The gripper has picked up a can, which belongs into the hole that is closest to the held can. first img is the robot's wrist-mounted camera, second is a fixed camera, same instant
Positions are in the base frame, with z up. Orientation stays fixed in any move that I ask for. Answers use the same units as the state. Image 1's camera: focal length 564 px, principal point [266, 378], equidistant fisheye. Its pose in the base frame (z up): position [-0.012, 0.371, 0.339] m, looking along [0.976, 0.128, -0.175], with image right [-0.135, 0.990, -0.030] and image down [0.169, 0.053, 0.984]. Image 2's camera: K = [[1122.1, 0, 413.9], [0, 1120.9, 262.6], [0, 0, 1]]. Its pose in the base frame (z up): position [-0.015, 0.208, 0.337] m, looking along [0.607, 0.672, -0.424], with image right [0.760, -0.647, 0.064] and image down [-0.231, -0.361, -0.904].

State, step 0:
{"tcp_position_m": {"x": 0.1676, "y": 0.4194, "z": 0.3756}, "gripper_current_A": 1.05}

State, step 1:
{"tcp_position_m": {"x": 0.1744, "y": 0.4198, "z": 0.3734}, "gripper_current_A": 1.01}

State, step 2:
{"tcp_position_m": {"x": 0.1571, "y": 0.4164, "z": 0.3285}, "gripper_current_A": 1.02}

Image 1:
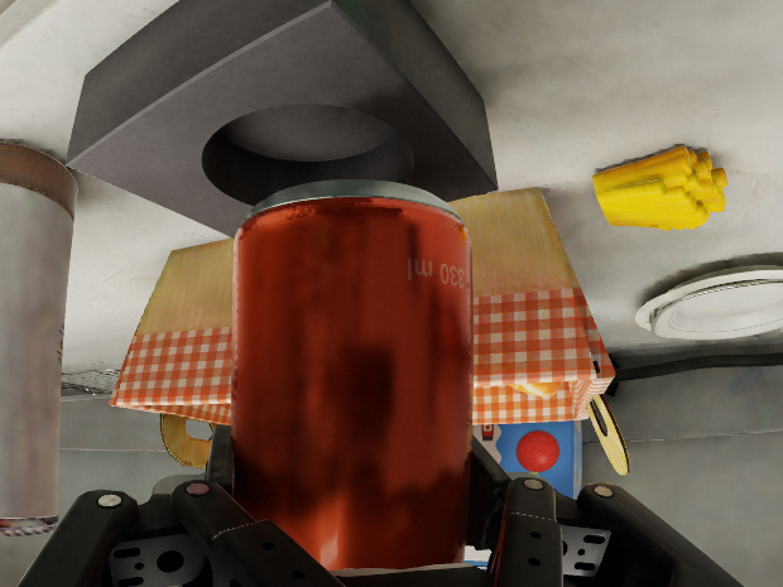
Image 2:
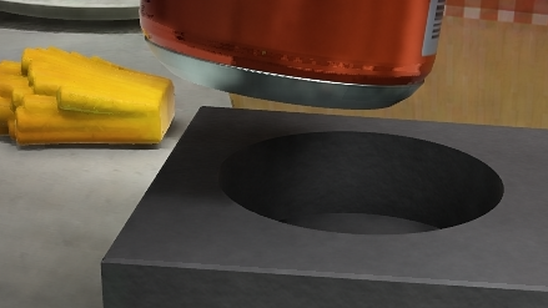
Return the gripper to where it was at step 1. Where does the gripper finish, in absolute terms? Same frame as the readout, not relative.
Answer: {"x": 0.1744, "y": 0.4198, "z": 0.3734}
